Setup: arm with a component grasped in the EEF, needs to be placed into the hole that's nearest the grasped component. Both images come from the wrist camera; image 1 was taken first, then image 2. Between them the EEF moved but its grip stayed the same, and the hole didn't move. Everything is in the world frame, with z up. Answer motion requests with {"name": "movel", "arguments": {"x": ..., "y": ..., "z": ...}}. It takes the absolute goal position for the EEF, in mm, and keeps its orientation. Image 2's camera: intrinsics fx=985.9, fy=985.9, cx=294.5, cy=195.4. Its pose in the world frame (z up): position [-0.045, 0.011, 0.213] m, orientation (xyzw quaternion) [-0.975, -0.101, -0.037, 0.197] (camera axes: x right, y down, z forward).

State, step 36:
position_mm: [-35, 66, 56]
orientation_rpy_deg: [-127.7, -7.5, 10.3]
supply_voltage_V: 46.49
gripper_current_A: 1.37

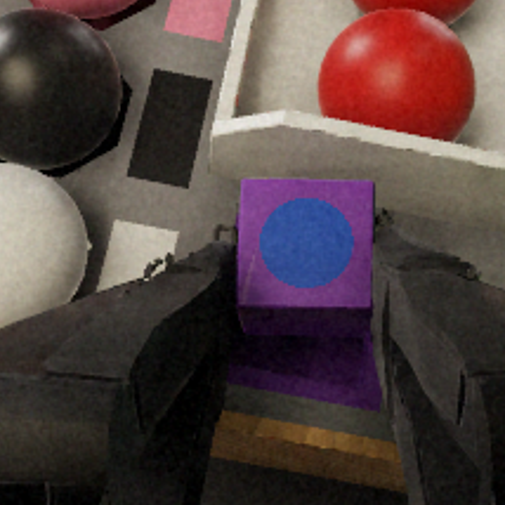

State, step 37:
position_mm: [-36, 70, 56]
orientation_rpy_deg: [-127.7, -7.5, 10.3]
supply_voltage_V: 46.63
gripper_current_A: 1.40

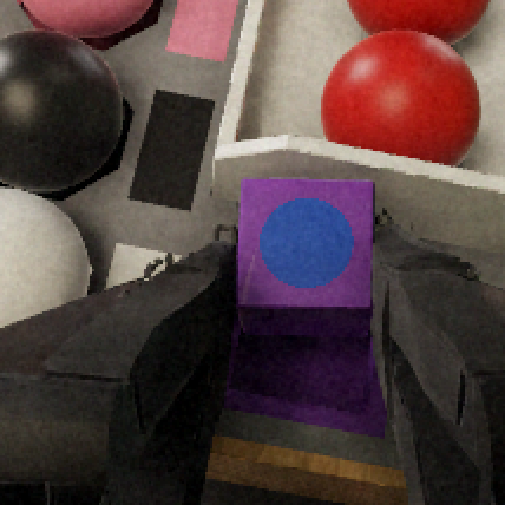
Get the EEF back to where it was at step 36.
{"name": "movel", "arguments": {"x": -35, "y": 66, "z": 56}}
